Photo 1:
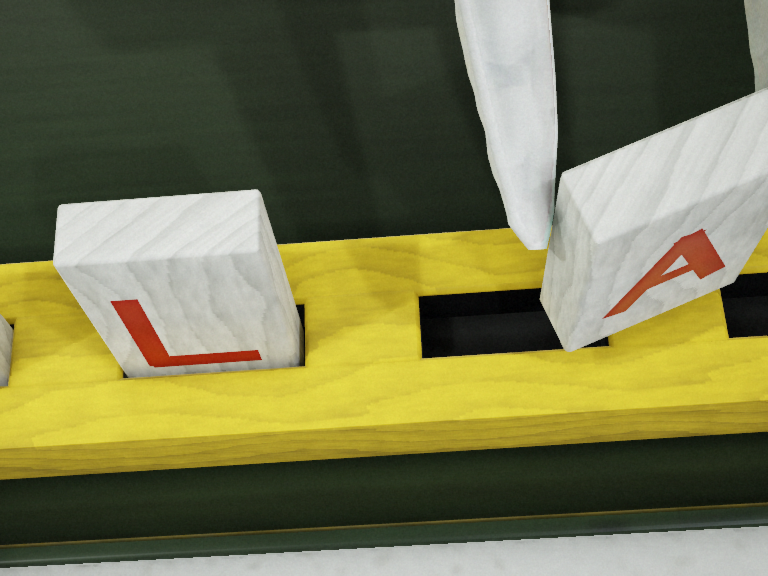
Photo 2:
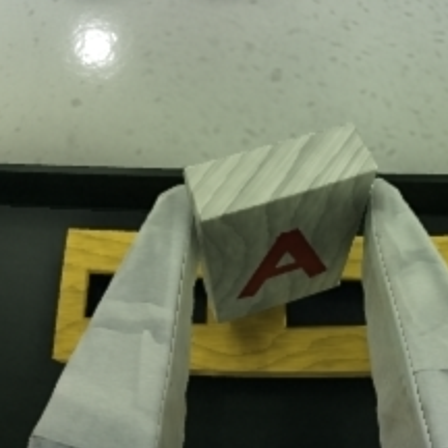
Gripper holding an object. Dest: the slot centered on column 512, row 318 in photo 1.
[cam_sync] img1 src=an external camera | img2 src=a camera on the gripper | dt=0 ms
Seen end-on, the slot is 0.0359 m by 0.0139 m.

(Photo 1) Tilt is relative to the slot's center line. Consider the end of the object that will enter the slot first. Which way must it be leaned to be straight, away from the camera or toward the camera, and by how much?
Toward the camera, 8°

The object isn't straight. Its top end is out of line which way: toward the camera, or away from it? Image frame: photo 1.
toward

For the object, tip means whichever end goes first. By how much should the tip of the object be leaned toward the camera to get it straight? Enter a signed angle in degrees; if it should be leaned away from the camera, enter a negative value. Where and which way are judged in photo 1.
8°

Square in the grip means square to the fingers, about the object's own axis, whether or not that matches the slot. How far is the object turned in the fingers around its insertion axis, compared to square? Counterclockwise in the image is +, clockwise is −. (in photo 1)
20°

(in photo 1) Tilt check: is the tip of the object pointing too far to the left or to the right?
left

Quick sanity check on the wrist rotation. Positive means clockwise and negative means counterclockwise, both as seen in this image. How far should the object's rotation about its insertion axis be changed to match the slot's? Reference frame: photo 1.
20°

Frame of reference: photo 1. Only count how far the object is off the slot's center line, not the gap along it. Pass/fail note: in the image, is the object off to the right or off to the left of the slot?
Off to the right

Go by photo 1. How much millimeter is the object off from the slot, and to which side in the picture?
22 mm to the right

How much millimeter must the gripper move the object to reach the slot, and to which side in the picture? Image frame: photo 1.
22 mm to the left
